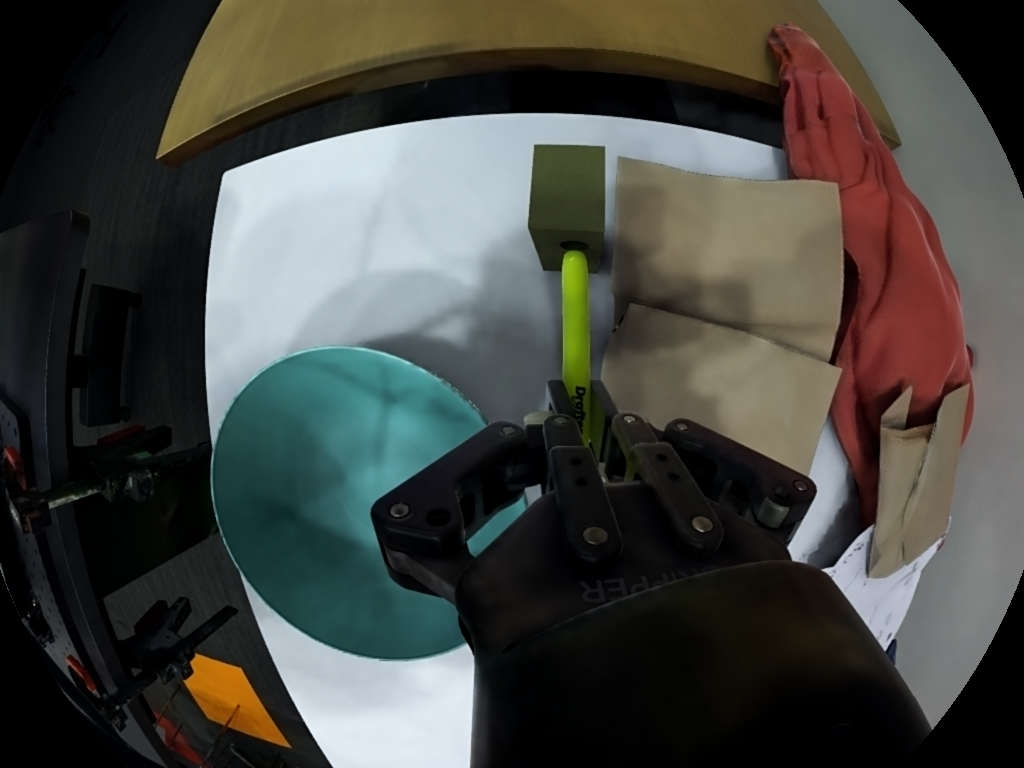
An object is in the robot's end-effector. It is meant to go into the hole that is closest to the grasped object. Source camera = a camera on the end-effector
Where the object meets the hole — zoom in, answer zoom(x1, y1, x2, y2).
zoom(490, 200, 630, 340)
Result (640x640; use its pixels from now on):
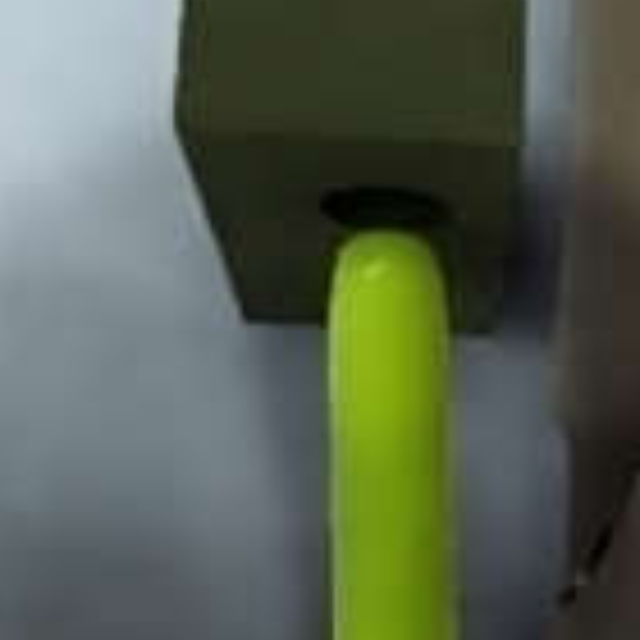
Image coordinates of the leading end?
(385, 240)
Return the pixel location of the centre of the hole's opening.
(385, 209)
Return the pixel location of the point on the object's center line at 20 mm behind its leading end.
(392, 430)
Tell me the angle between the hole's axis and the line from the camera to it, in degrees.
70
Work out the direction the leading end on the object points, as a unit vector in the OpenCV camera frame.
[0.00, -1.00, 0.00]
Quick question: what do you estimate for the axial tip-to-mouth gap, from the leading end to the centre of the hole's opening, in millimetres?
5.1
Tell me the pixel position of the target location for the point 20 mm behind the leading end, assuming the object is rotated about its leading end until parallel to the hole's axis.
(375, 431)
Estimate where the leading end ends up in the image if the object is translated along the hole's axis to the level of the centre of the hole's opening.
(388, 194)
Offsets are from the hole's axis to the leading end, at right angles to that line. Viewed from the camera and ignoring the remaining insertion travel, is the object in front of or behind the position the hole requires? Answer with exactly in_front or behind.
in_front
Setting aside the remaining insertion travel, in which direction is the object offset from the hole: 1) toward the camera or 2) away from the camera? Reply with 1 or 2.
1
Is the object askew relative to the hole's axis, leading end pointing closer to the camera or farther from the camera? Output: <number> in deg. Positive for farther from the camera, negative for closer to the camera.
1
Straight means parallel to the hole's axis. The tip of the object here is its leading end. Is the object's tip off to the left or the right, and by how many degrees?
The left, 5°
